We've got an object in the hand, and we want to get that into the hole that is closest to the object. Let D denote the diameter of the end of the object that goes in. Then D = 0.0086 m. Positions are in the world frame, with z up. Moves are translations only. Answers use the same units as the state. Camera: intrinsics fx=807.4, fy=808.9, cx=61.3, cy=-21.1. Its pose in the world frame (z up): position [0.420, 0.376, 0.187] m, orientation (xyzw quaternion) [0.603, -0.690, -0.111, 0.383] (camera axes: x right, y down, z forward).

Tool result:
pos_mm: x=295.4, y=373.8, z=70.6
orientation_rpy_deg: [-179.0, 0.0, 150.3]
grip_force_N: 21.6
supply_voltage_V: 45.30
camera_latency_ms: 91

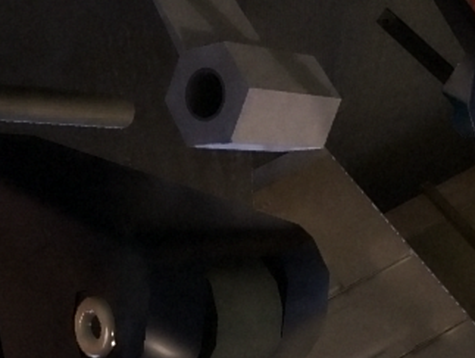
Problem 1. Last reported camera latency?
91 ms
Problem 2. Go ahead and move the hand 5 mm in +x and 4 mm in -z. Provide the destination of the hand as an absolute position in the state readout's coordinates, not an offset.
x=300.4, y=373.8, z=66.6
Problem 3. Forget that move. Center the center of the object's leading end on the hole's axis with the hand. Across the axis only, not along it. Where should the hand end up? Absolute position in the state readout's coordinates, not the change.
x=299.0, y=371.7, z=65.3
